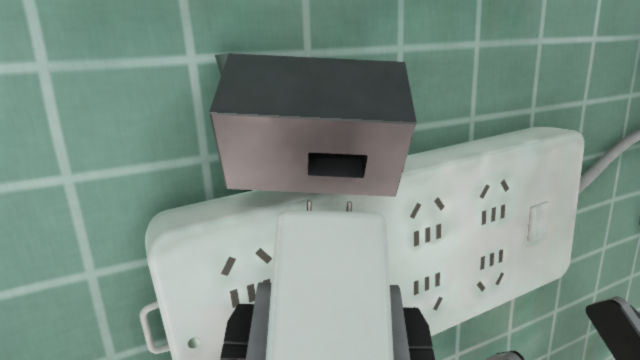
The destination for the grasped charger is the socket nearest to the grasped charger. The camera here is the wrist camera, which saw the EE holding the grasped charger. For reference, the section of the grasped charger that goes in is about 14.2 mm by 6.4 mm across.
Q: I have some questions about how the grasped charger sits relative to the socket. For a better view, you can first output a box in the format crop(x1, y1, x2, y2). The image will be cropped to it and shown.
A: crop(190, 60, 490, 360)
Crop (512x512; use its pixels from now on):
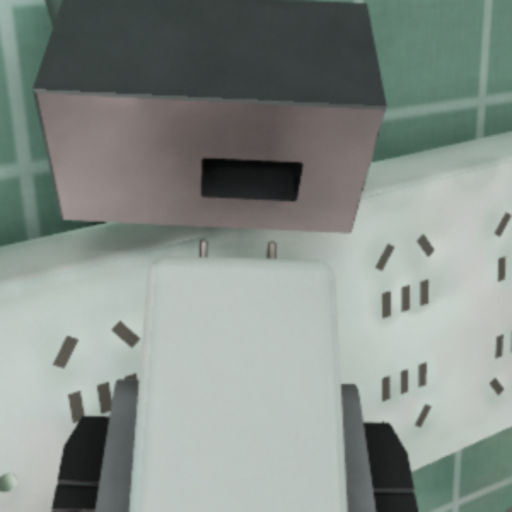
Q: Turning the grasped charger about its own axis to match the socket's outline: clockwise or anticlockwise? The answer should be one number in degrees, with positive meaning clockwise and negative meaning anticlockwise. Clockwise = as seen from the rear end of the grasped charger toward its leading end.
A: +1.5
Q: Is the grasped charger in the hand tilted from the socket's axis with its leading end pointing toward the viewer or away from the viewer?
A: Toward
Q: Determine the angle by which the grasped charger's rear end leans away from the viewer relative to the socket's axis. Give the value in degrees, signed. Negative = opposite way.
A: +14.9
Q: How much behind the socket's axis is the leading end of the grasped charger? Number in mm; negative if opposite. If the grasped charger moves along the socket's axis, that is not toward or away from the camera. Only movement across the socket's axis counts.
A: +10
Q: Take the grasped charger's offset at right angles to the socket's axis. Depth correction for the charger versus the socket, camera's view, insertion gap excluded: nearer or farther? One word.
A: nearer
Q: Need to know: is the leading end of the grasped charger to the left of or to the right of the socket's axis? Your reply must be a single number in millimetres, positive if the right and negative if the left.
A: -2
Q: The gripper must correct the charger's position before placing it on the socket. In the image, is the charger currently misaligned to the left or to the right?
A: To the left
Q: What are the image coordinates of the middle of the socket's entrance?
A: [250, 180]
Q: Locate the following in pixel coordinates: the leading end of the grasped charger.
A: [237, 246]
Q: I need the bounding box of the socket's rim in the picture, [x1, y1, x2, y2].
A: [200, 157, 303, 201]
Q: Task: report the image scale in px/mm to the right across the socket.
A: 5.4
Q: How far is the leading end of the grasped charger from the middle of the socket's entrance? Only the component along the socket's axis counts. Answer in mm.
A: 8 mm
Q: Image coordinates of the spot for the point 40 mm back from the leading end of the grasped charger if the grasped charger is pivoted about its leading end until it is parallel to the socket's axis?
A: [233, 455]
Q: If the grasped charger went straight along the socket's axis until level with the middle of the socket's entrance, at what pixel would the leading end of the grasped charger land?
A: [238, 216]
